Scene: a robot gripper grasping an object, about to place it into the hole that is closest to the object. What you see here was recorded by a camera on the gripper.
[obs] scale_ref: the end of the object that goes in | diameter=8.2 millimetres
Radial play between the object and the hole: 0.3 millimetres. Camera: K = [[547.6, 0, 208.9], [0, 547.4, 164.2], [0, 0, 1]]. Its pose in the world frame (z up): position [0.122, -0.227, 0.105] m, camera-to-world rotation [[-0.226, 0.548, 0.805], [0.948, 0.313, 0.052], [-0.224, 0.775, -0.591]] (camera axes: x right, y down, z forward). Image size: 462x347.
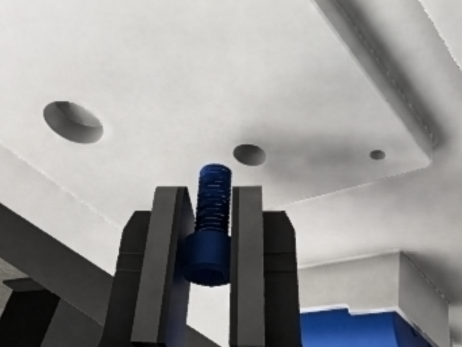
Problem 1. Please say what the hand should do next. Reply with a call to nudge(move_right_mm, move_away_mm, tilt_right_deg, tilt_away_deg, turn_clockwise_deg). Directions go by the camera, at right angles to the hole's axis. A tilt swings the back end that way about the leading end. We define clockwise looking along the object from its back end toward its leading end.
nudge(7.5, 1.9, -9, 0, 0)

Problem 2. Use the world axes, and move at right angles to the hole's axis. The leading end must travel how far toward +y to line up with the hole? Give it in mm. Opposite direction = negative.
8

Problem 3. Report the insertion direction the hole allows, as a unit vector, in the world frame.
[0.00, 0.00, -1.00]

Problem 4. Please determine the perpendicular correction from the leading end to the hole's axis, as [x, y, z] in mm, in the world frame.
[1.0, 7.7, 0.0]
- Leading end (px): (215, 171)
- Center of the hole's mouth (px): (249, 155)
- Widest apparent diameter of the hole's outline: 34 px
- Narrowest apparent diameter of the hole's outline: 21 px
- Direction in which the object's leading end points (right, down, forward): [0.07, -0.81, 0.59]
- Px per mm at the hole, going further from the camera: 2.3
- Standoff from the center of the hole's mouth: 9 mm
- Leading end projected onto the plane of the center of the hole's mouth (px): (223, 144)
